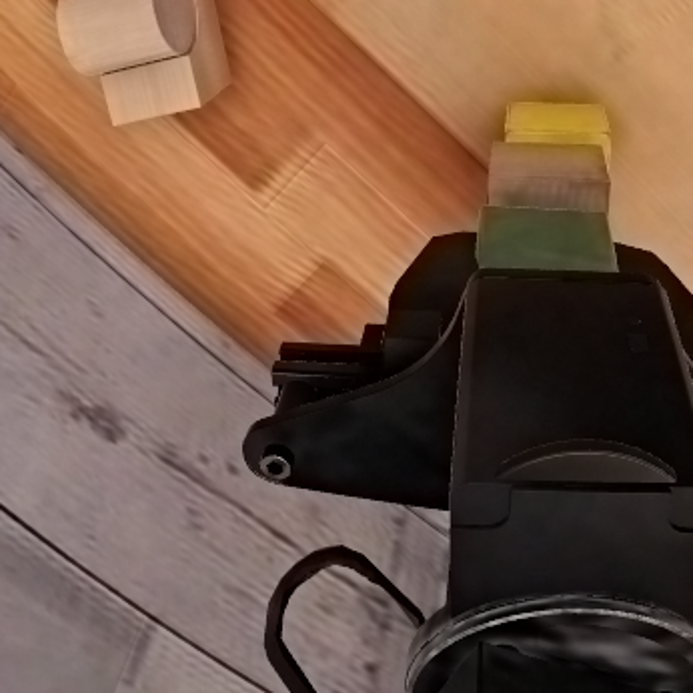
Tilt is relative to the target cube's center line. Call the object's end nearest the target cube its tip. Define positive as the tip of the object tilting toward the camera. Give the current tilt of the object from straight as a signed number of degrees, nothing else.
5.0
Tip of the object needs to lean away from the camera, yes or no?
Yes
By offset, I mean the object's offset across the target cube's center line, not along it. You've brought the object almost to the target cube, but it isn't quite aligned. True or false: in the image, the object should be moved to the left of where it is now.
False
